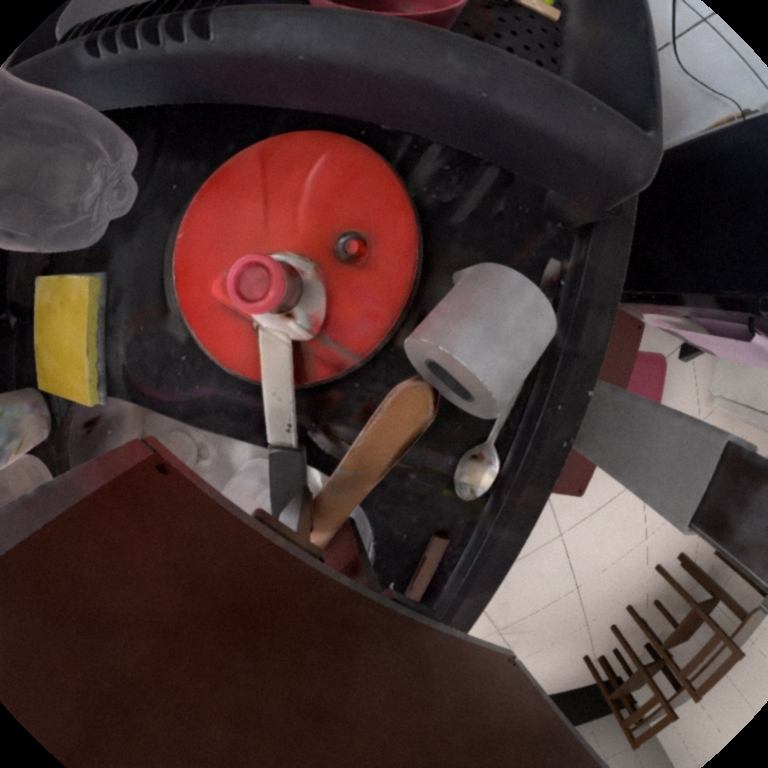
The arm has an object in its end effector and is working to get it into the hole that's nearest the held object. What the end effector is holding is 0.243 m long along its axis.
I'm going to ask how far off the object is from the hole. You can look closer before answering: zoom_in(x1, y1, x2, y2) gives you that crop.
zoom_in(290, 340, 500, 550)
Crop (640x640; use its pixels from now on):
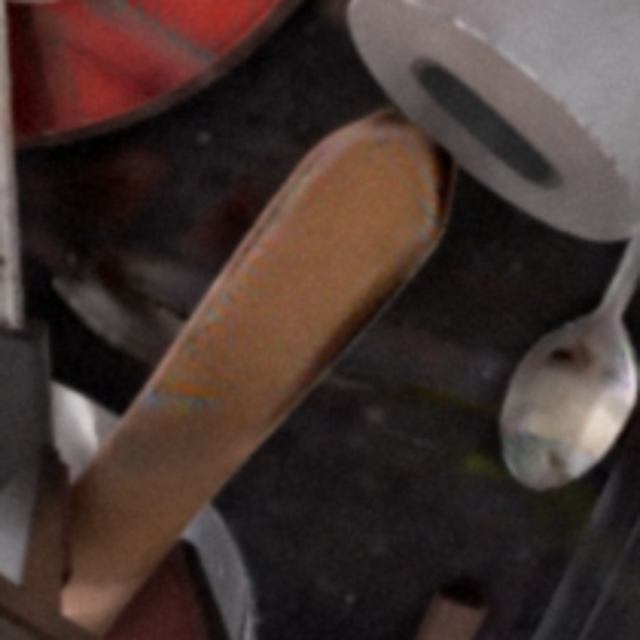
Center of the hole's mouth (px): (485, 125)
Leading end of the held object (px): (421, 135)
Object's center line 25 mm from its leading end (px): (336, 246)
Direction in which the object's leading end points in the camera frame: [0.61, -0.76, 0.20]
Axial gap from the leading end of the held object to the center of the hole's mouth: 5.6 mm
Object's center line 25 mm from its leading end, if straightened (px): (330, 242)
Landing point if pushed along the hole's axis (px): (441, 112)
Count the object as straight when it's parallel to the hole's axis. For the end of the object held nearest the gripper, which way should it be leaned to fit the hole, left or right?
left
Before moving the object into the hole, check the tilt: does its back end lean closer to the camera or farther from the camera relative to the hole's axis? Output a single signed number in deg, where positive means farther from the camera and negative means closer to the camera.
-1
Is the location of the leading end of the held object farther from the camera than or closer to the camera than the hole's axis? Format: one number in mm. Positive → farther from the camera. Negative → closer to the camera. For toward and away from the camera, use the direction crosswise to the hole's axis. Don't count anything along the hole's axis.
11.1
